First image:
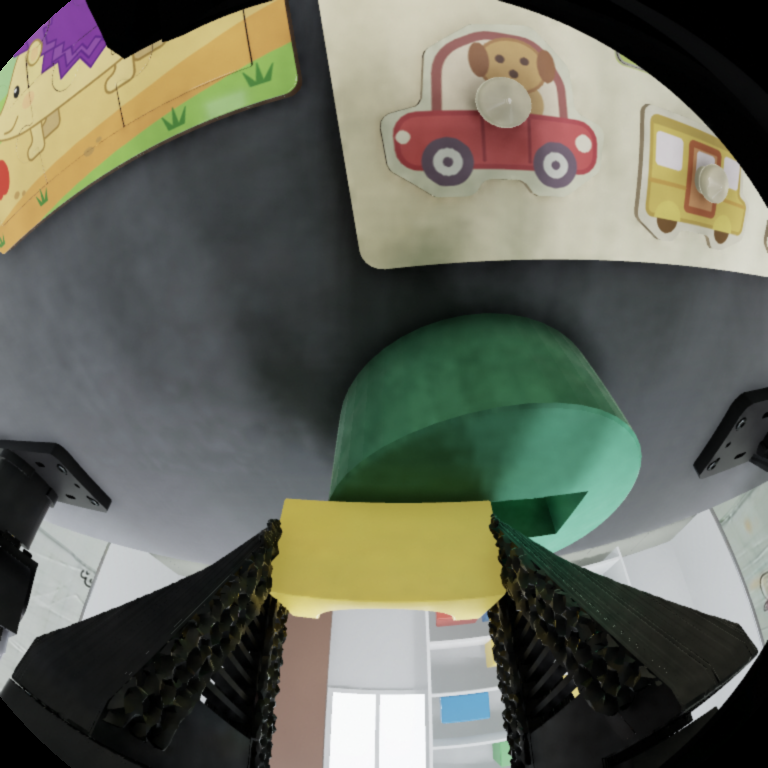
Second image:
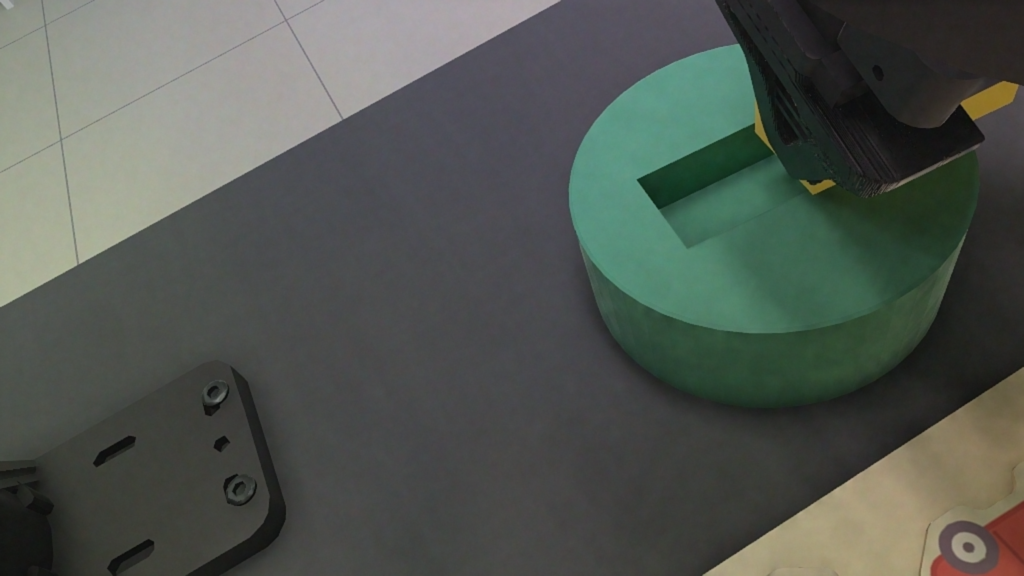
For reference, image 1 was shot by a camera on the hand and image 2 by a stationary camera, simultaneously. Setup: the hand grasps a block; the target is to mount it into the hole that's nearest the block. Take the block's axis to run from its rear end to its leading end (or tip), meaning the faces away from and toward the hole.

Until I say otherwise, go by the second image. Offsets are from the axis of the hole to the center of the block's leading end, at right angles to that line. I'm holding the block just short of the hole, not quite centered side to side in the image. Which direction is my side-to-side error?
Rightward.
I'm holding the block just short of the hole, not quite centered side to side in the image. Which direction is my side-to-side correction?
Leftward.
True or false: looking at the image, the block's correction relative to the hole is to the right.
False
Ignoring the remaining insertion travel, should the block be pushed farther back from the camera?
No.
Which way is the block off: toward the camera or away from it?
Away from the camera, 17.8 mm.
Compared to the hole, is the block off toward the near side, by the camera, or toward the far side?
Toward the far side, 17.8 mm.
